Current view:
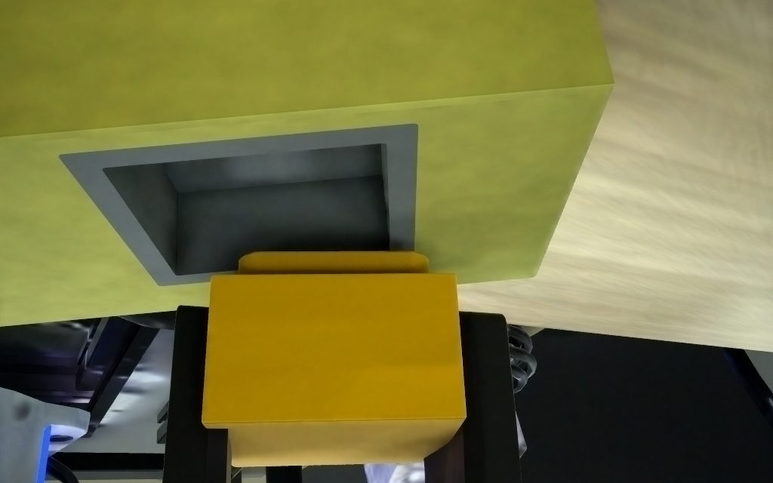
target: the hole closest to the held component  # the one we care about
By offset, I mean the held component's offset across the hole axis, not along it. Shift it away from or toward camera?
Toward

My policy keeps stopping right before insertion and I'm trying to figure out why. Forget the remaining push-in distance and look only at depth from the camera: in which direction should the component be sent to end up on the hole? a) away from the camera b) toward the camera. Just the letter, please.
b

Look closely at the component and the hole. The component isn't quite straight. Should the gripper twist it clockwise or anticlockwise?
anticlockwise

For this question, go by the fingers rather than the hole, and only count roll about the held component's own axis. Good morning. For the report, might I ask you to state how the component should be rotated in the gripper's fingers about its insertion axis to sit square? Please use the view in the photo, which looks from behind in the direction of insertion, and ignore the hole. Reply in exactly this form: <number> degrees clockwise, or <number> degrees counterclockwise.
6.7 degrees clockwise

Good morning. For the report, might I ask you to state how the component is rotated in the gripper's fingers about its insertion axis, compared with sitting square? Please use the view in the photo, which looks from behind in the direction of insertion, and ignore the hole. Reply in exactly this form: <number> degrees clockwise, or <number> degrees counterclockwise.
6.7 degrees counterclockwise

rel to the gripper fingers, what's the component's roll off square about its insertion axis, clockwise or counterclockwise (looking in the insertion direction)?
counterclockwise

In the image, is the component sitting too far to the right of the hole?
Yes

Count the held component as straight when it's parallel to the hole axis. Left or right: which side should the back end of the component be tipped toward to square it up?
Right

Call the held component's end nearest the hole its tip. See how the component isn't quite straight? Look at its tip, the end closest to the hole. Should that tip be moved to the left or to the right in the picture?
Left
